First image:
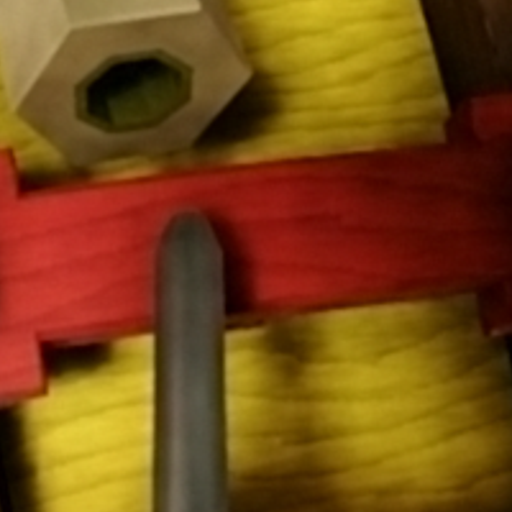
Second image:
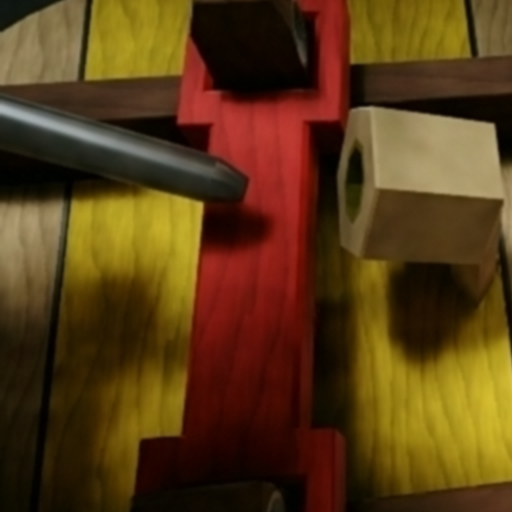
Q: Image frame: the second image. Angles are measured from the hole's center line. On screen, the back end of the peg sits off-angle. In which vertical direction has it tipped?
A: Up
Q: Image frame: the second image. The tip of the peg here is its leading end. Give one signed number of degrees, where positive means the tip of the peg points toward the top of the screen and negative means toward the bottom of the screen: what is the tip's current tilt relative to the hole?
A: -12
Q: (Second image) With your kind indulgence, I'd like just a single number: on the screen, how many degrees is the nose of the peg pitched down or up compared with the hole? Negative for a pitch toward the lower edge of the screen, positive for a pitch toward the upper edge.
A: -12°
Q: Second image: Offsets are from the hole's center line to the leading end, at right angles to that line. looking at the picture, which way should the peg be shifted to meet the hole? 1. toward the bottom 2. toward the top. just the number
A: 2
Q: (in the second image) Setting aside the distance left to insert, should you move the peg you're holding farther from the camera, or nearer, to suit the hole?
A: Nearer
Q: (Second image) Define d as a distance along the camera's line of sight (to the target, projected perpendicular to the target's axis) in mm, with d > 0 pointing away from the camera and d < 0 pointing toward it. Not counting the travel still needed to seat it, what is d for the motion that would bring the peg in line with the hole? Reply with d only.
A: -1.1
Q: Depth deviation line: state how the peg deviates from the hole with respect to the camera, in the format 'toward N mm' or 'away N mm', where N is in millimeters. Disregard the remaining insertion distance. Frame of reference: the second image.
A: away 1.1 mm
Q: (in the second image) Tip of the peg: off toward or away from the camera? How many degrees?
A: Toward, 7°
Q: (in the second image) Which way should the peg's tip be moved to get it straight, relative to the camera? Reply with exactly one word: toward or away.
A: away
